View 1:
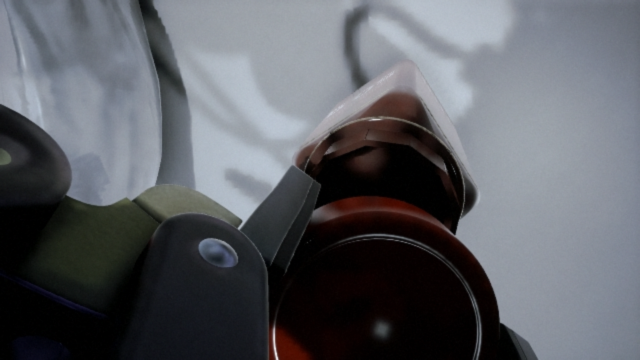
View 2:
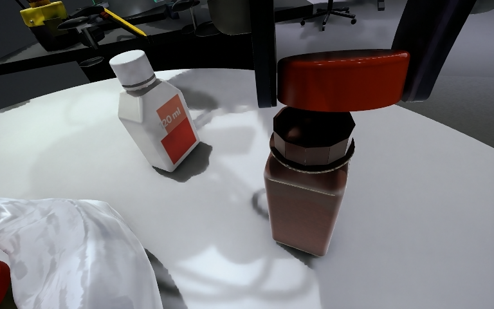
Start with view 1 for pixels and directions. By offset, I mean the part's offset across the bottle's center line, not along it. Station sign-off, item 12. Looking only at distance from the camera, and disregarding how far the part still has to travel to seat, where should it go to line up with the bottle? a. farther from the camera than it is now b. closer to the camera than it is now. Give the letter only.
b
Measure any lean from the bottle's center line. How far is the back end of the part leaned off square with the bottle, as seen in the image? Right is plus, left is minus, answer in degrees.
9°
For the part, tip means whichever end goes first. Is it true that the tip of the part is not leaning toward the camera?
Yes
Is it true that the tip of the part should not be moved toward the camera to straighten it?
No
